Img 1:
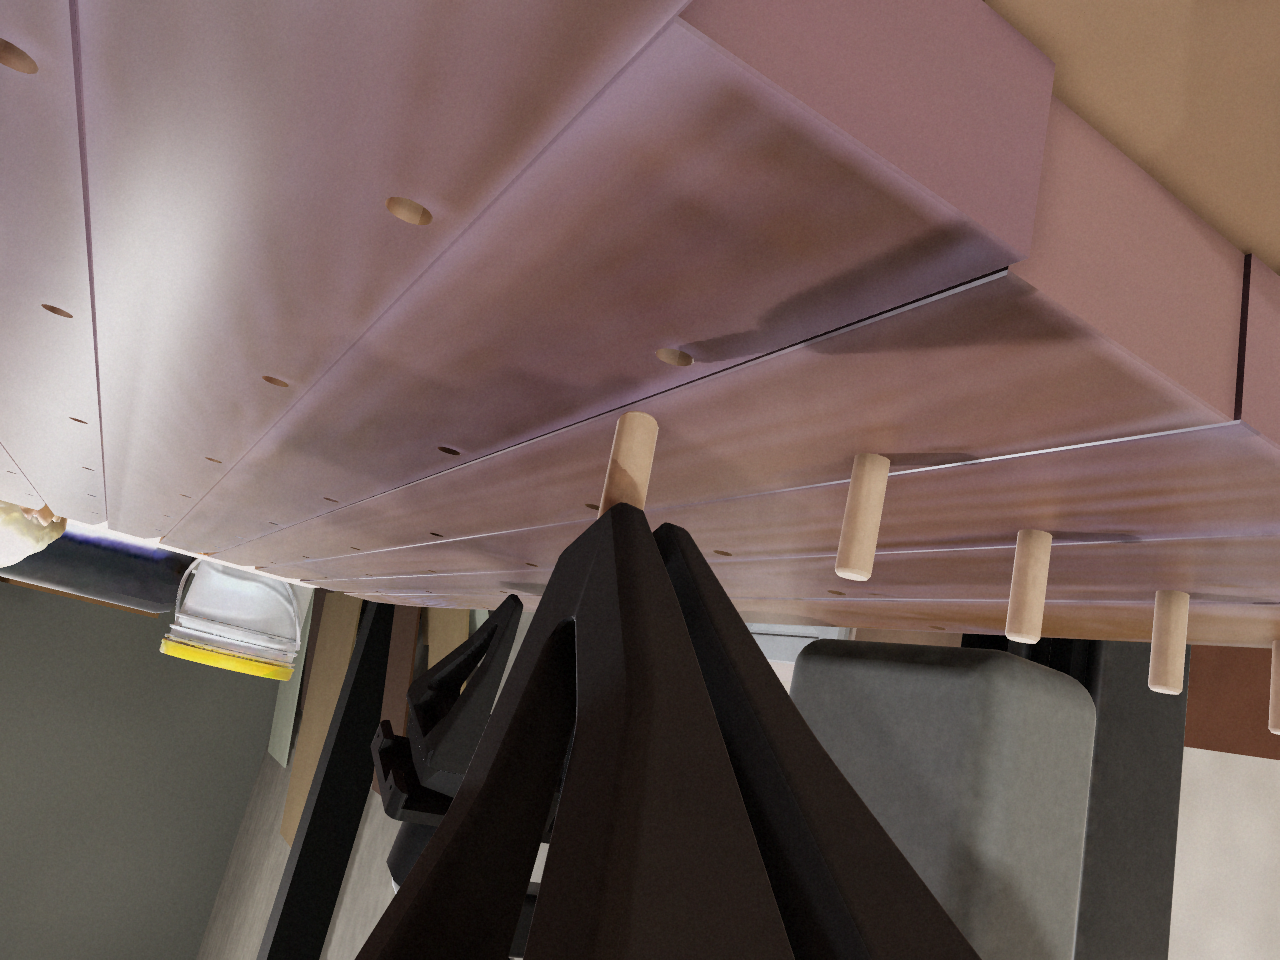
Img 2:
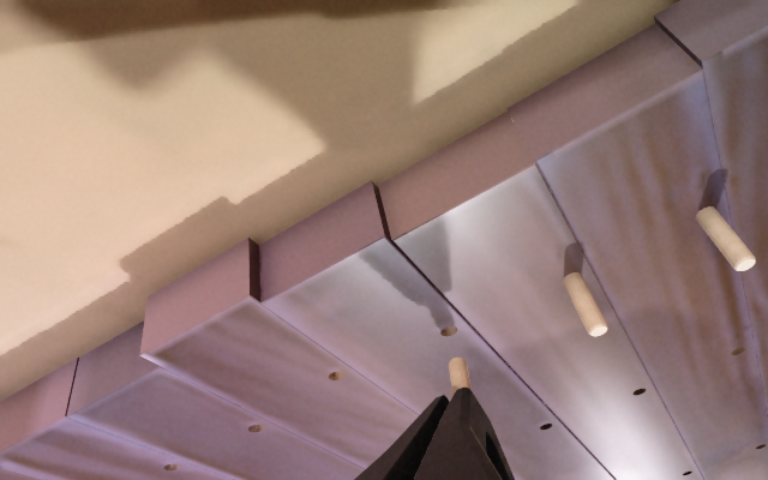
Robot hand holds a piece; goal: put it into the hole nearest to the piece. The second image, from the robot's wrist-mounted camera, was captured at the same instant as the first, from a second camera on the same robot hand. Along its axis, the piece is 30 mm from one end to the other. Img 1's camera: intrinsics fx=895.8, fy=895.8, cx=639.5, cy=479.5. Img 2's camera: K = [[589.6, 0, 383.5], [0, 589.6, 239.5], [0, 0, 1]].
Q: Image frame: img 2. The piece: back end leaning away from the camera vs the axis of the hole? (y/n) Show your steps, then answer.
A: If it were straight, the piece would be seen about 60° from end-on
It's seen about 51° from end-on
Its back end leans 60 - 51 = 9° towards the camera, so its leading end points away from the camera
Final answer: no

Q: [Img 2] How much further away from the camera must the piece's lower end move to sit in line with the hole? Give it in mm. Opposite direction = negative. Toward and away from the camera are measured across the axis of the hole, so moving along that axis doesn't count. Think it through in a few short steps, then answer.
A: Img 2: leading end at x=457, y=362, hole at x=449, y=331
Img 1: leading end at x=639, y=419, hole at x=674, y=357
Let g be the gap along the axis, d the offset away from img 2's camera, and s the offset to the right in img 2
s ≈ -0.3 mm
In img 2 it looks 9.6 mm out along the axis: 0.84 g + 0.54 d = 9.6
In img 1 it looks -2.7 mm across the axis (right is positive): -0.71 d + 0.7 s = -2.7
Solving: g = 9.2 mm, d = 3.5 mm
Final answer: -3.5
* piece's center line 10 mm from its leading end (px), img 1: x=626, y=484
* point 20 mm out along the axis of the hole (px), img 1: x=641, y=495
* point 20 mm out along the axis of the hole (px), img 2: x=465, y=387
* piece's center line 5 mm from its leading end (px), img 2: x=459, y=375
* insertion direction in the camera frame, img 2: [-0.17, -0.71, 0.68]
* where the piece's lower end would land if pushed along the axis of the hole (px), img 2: x=449, y=337
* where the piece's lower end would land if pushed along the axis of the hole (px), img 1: x=654, y=359
